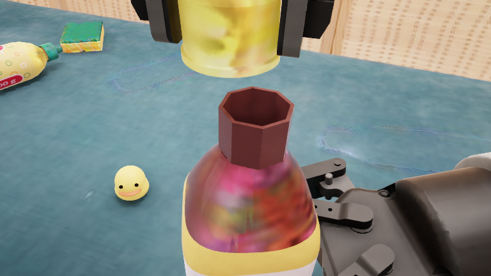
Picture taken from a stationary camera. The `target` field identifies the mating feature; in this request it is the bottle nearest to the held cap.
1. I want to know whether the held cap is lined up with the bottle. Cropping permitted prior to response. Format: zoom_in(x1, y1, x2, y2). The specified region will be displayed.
zoom_in(120, 0, 340, 220)
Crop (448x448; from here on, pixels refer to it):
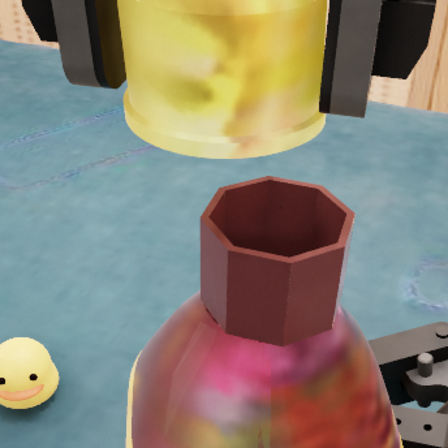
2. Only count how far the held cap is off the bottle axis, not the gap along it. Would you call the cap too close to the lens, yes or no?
No
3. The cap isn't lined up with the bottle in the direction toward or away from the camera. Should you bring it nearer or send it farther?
Nearer
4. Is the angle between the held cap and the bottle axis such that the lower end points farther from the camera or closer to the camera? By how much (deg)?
1° farther
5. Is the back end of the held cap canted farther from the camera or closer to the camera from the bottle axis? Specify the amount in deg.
1° closer
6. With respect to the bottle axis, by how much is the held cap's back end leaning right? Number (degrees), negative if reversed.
-1
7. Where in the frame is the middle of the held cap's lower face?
x=225, y=114
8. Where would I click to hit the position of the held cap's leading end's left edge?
x=126, y=111
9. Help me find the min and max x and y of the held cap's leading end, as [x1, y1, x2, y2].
[125, 76, 324, 162]
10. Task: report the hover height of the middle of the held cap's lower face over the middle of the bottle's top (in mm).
17
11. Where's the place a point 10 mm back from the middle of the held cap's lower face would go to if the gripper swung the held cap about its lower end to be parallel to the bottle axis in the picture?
x=226, y=55
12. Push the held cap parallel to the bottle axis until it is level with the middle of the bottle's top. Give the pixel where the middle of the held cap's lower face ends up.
x=224, y=199
